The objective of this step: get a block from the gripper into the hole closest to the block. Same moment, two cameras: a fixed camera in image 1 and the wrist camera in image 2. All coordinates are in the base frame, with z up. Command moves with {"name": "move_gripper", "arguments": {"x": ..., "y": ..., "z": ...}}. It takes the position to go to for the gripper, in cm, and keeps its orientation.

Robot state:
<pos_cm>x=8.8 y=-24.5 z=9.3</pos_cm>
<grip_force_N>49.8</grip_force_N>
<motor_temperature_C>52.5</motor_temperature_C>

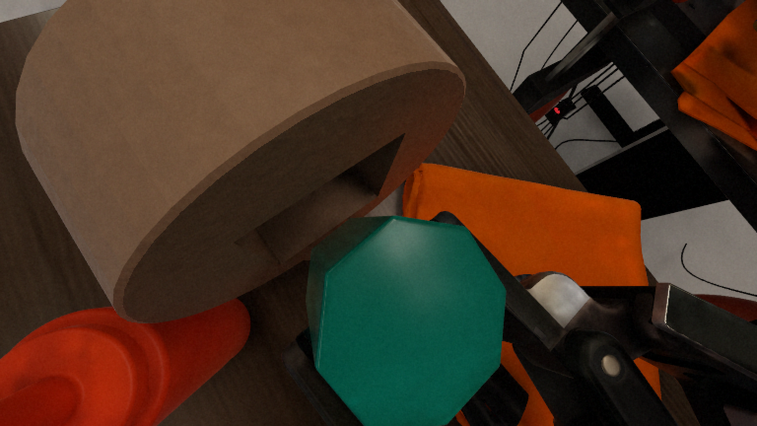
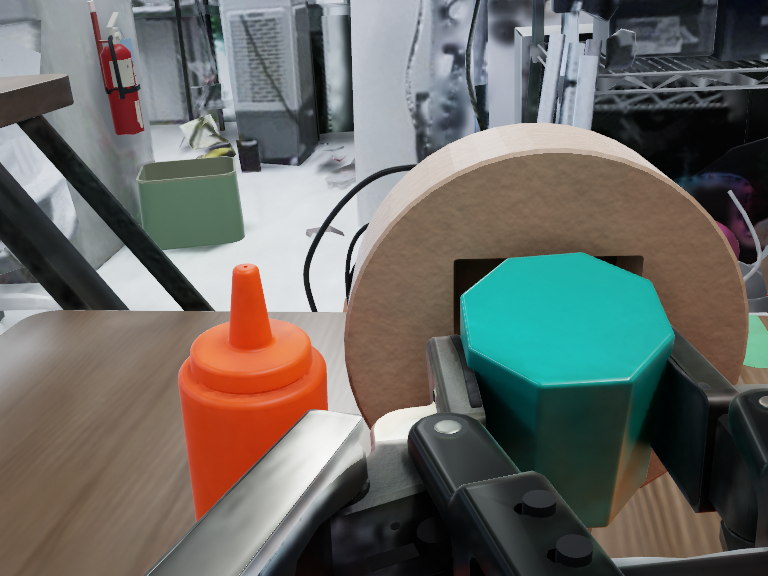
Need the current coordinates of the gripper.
x=8.8 y=-24.5 z=9.3
